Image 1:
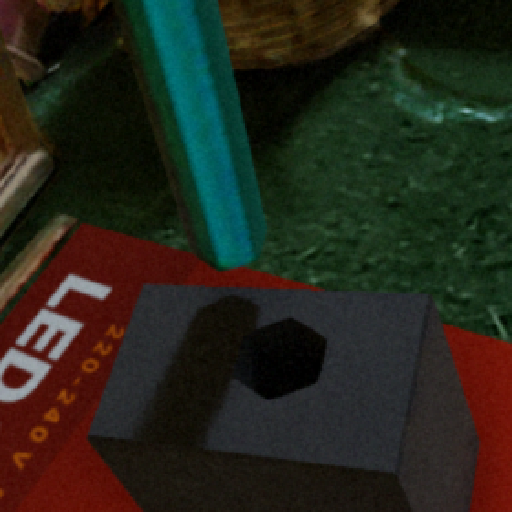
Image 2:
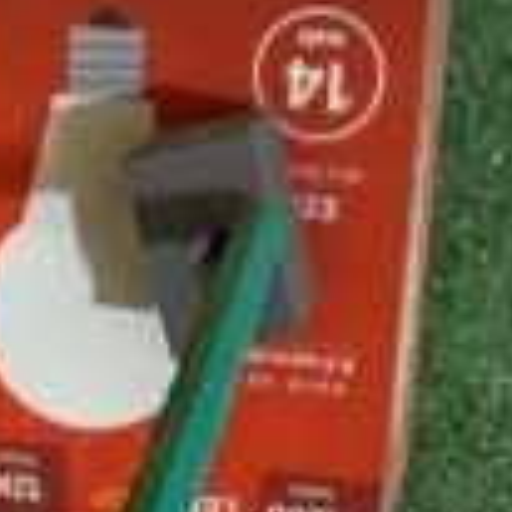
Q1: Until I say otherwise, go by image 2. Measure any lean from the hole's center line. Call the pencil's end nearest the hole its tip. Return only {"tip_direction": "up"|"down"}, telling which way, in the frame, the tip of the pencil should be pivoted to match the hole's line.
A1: {"tip_direction": "down"}

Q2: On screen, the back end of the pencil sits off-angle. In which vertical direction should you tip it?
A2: Up

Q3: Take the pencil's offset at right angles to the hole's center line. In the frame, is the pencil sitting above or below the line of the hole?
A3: Above

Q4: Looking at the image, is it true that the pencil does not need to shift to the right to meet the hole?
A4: Yes

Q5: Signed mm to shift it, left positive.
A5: 6.7 mm

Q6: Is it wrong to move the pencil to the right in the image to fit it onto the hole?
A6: Yes
